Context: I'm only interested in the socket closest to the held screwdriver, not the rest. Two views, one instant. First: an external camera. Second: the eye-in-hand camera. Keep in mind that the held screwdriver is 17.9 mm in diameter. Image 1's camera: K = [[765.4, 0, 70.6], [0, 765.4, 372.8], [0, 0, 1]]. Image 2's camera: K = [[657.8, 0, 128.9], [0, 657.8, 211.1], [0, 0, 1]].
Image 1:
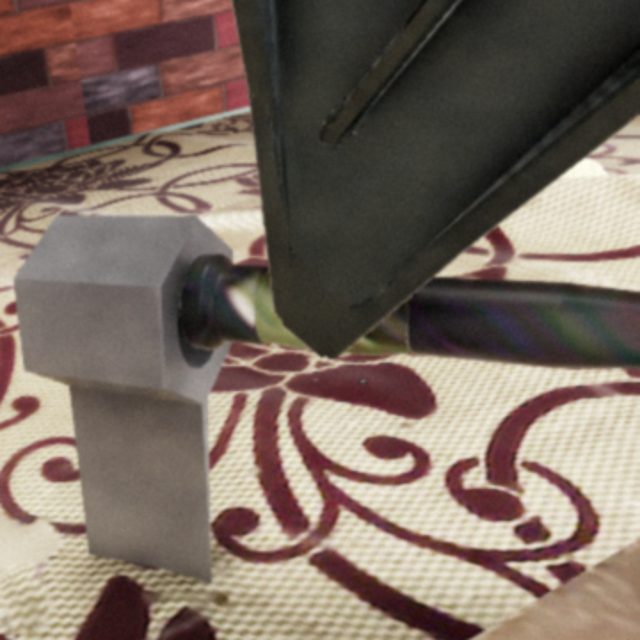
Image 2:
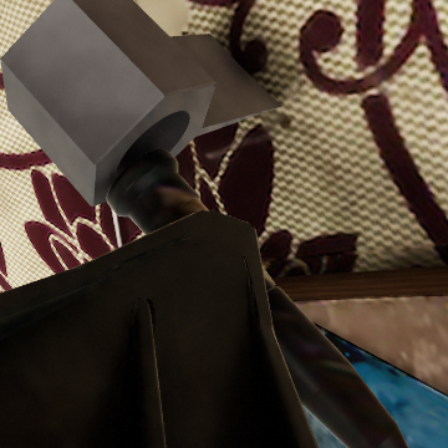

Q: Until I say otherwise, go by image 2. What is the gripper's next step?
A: Shift the held screwdriver 7.1 mm to the right. Then guide it straight in.

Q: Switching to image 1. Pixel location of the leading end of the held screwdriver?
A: (199, 301)

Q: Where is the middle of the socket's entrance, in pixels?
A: (201, 314)

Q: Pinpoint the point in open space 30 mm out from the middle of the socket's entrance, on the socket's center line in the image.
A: (357, 326)

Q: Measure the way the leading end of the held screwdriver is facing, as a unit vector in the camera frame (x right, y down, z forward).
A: [-0.83, -0.11, 0.54]

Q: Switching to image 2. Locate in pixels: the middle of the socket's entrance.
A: (153, 147)

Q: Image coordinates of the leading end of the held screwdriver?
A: (135, 175)

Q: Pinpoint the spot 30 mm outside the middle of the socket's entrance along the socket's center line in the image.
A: (245, 245)

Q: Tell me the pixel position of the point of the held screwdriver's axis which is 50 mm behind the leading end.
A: (294, 350)

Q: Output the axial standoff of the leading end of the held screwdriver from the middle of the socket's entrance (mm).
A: 2.2 mm

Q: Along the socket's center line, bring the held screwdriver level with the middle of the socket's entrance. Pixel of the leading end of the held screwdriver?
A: (129, 168)

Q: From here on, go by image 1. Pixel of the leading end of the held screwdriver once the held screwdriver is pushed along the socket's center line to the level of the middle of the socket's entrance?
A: (188, 300)
